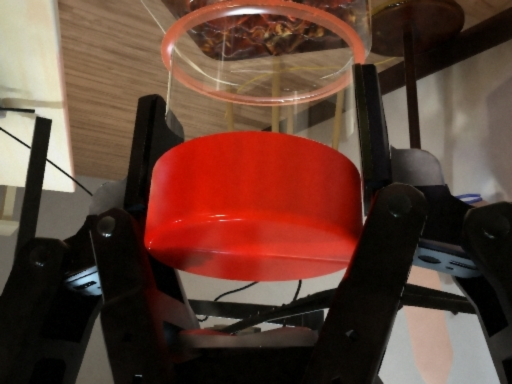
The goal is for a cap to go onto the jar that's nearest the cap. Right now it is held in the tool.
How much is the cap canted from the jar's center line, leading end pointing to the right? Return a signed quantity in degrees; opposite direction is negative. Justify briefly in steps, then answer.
Leading end at [256, 186]
20 mm back along its center line: [254, 256]
If it were straight, that would be at [253, 259]
The difference has a component of 0.4 px to the right
At about 3.84 px/mm, that's 0.4 / 3.84 = 0.1 mm
Its back end leans asin(0.1 / 20) = 0° that way
Final answer: 0
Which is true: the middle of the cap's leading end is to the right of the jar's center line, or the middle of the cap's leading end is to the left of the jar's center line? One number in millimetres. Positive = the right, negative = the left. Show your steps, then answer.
Leading end at [256, 186], jar at [262, 67]
Gap along the axis ≈ 32.7 mm
Pushed straight on, it lands at [260, 75]
Its miss has a component of 1.7 px to the left
Scale that way ≈ 3.52 px/mm
Offset = 1.7 / 3.52 = 0.5 mm
Final answer: -0.5
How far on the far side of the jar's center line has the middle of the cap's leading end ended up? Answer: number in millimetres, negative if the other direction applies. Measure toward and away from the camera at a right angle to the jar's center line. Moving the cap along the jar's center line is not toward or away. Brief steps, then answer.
Leading end at [256, 186], jar at [262, 67]
Gap along the axis ≈ 32.7 mm
Pushed straight on, it lands at [260, 75]
Its miss has a component of 8.1 px further from the camera
Scale that way ≈ 1.66 px/mm
Offset = 8.1 / 1.66 = 4.9 mm
Final answer: 4.9
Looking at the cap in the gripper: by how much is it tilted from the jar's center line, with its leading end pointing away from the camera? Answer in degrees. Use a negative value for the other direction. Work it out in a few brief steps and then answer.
If it were straight, the cap would be seen about 77° from end-on
It's seen about 64° from end-on
Its back end leans 77 - 64 = 13° nearer to the camera, so its leading end points further from the camera
Final answer: 13
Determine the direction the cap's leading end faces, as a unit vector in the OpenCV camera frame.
[0.03, -0.91, 0.42]
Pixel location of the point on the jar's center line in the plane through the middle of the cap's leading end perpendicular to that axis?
[258, 182]
